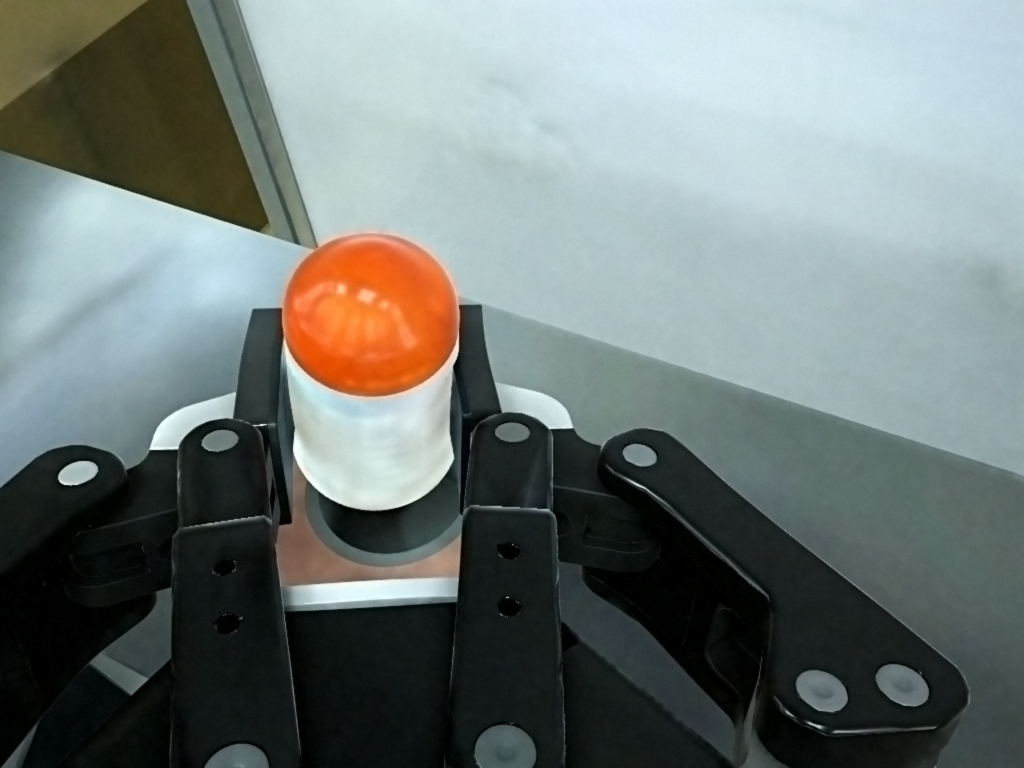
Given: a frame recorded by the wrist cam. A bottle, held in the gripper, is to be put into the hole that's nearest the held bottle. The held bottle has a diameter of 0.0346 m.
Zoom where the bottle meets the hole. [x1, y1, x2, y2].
[80, 80, 650, 650]
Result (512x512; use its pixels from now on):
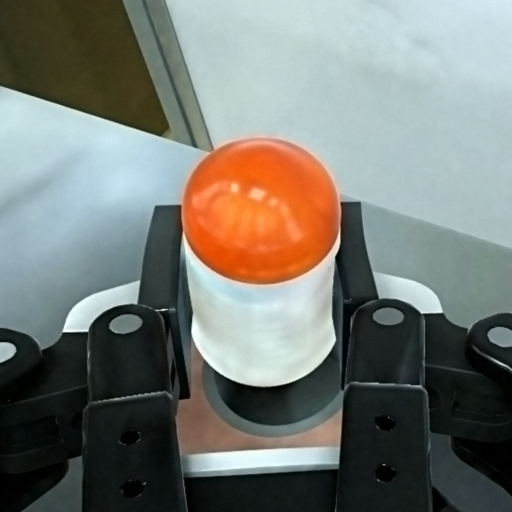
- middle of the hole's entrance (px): (281, 363)
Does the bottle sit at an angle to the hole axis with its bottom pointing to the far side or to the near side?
far side
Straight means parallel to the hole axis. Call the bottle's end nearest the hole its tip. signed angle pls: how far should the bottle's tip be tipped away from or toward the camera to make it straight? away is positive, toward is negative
-11°
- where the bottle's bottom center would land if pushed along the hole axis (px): (281, 369)
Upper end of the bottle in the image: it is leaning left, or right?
right
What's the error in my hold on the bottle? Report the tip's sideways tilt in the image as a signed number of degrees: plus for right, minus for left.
-6°
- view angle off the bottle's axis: 25 degrees
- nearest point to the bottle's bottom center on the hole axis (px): (266, 313)
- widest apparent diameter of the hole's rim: 137 px
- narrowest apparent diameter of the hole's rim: 115 px
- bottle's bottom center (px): (266, 320)
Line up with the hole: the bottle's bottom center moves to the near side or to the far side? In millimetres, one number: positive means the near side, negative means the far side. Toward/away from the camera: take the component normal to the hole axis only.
-2
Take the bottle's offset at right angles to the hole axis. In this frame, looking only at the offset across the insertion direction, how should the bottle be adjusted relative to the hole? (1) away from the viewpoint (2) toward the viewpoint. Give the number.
1
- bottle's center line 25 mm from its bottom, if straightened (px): (245, 254)
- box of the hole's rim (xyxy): [214, 307, 349, 424]
